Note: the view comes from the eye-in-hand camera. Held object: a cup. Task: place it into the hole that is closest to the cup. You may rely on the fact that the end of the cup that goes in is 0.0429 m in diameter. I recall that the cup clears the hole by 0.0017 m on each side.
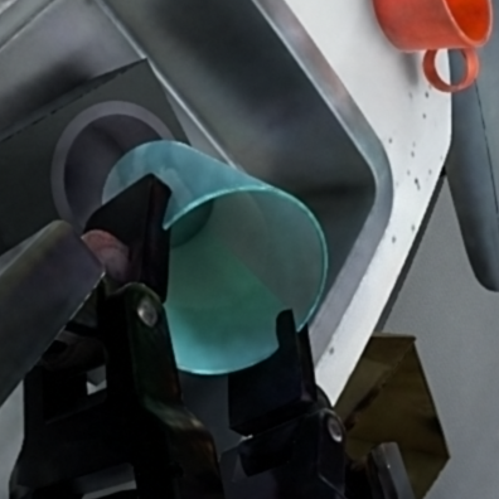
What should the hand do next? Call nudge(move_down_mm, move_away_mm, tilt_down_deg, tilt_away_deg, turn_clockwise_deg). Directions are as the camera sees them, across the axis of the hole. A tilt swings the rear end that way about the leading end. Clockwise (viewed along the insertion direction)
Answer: nudge(-6.7, -2.2, -18, 19, 0)
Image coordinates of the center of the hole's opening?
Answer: (122, 179)
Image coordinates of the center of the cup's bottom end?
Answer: (160, 197)
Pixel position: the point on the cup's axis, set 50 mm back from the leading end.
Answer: (214, 258)
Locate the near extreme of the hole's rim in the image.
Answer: (62, 181)
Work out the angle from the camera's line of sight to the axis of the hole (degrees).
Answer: 31°
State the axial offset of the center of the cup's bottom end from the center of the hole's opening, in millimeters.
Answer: 18.8 mm
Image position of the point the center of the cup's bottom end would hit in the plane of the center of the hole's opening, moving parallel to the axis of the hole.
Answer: (129, 198)
